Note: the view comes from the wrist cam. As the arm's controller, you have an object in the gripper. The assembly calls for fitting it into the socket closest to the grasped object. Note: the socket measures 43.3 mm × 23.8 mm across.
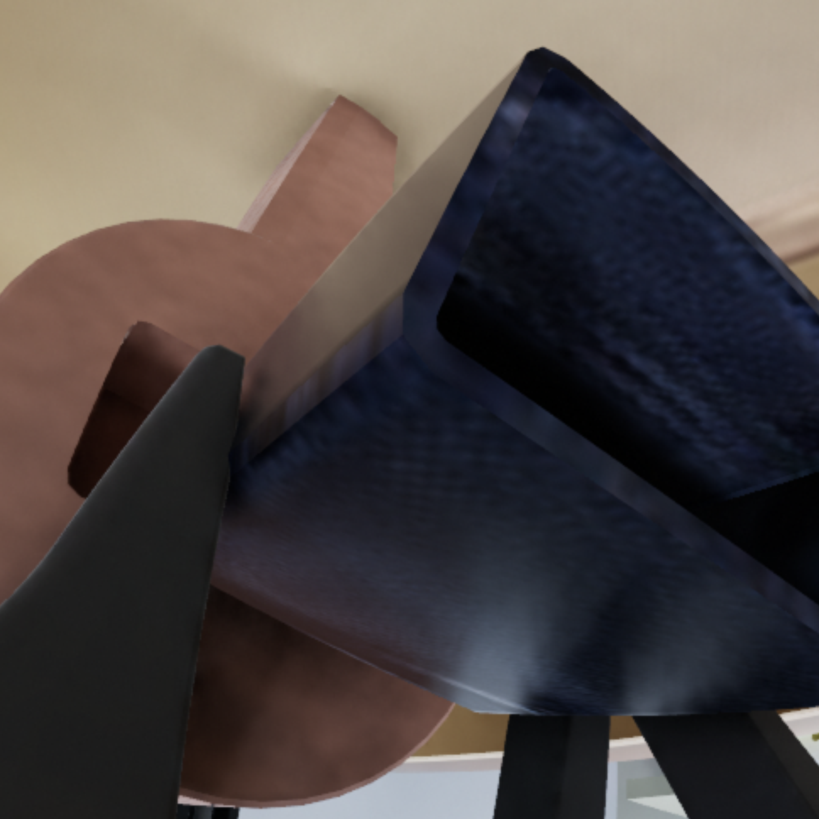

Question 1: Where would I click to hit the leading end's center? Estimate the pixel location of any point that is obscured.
(366, 550)

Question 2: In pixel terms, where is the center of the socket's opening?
(264, 478)

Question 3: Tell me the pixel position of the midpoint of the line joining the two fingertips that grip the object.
(414, 484)

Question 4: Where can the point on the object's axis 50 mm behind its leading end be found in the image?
(762, 405)

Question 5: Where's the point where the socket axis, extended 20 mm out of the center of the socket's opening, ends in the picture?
(364, 406)

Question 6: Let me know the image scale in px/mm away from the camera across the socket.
6.9

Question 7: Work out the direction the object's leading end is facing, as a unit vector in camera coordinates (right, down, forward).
[-0.54, 0.32, 0.78]

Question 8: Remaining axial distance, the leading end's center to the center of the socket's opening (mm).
8.5 mm

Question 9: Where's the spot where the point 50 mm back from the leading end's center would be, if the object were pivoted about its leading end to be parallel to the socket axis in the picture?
(796, 327)

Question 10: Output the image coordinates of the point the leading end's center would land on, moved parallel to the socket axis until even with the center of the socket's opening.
(324, 570)

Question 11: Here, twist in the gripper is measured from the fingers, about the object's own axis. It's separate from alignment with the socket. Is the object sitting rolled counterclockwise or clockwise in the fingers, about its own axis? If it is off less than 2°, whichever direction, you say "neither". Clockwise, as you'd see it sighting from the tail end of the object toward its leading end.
clockwise

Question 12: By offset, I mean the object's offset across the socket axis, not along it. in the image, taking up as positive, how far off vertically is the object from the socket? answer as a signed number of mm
-12.7 mm

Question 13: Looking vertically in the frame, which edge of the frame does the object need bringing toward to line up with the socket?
The top edge

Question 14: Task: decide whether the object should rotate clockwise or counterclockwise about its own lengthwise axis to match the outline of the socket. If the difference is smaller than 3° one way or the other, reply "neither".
counterclockwise

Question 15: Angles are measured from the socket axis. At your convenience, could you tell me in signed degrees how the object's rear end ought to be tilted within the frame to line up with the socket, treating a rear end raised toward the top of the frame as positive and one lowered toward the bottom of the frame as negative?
+2°

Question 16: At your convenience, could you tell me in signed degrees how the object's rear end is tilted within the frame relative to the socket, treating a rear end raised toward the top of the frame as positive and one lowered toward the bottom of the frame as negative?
-2°

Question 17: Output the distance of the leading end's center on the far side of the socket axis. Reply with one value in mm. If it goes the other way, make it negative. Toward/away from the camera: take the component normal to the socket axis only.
0.5

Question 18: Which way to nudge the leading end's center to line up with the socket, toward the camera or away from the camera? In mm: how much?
toward, 0.5 mm

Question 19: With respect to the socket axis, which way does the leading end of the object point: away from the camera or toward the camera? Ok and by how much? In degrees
away, 14°
